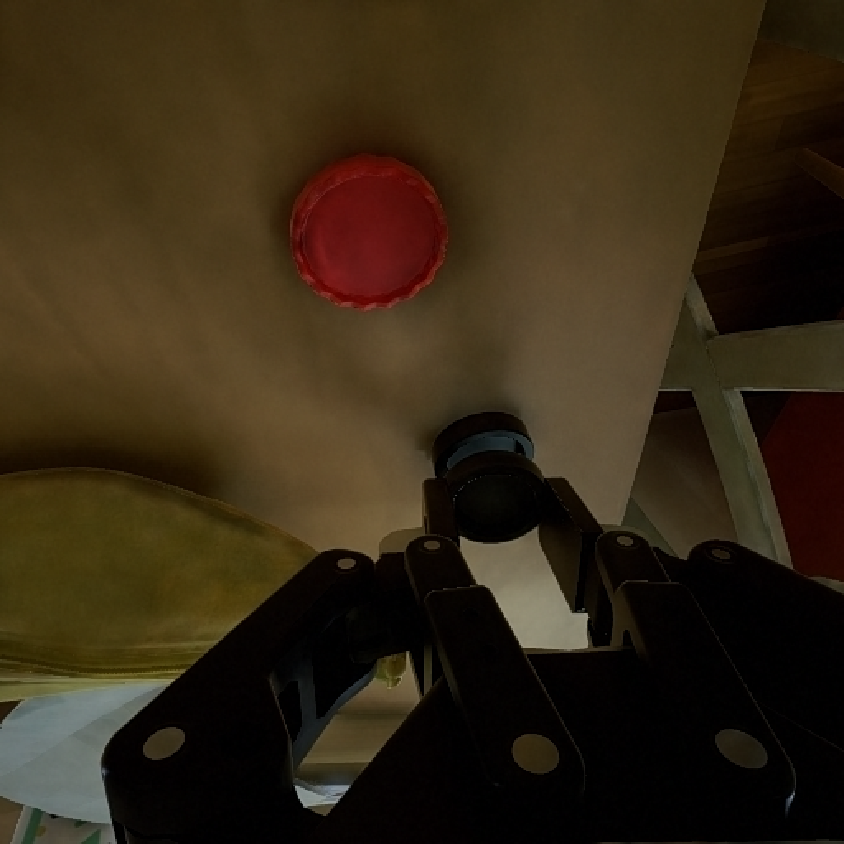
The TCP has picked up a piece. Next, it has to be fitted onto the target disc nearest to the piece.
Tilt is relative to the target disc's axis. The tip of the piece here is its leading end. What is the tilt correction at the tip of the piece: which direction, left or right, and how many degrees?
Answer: Left, 6°
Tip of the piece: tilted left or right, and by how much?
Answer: Right by 6°
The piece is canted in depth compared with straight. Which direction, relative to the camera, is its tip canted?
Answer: Away from the camera
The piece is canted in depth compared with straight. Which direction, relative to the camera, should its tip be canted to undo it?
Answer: Toward the camera
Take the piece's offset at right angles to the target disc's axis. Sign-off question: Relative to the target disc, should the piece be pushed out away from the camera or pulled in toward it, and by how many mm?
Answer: In toward the camera, 3.2 mm
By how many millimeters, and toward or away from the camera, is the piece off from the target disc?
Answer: 3.2 mm away from the camera.
